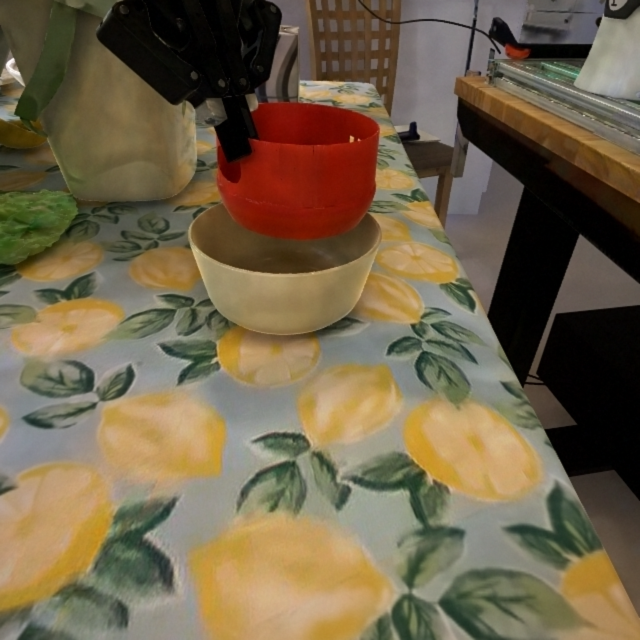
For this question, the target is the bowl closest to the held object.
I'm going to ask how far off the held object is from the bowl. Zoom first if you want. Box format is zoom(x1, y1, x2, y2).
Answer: zoom(90, 40, 480, 430)
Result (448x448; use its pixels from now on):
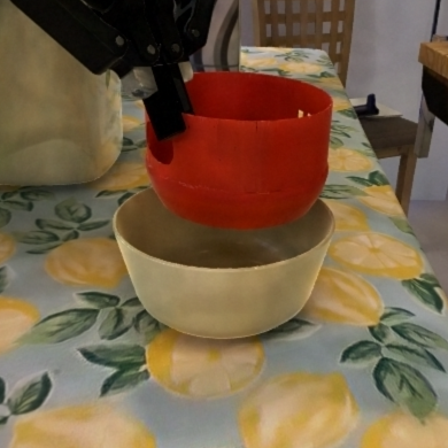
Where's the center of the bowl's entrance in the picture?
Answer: (225, 215)
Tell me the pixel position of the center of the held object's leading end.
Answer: (237, 195)
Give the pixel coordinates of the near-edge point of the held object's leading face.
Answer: (237, 230)
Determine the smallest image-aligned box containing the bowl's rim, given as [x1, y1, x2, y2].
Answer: [117, 176, 330, 267]
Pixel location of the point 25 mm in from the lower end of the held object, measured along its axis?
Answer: (237, 161)
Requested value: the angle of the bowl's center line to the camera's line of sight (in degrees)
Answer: 65°
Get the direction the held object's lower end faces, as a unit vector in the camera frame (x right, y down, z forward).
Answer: [-0.05, 0.82, 0.57]
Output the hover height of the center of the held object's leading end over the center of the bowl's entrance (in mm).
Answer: 2.0 mm
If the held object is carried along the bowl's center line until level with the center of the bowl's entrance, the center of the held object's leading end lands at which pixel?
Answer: (237, 198)
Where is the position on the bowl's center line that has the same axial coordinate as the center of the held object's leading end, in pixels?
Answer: (225, 212)
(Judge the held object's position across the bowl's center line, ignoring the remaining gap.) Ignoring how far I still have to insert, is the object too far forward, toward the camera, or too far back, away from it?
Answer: It's too far back.
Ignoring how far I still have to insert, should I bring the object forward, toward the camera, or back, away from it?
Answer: I should bring it forward.
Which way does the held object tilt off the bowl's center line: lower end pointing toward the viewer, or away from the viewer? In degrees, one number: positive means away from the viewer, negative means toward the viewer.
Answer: 0
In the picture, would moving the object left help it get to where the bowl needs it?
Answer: Yes
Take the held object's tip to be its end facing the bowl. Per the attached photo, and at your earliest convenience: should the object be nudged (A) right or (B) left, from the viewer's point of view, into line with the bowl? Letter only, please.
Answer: B
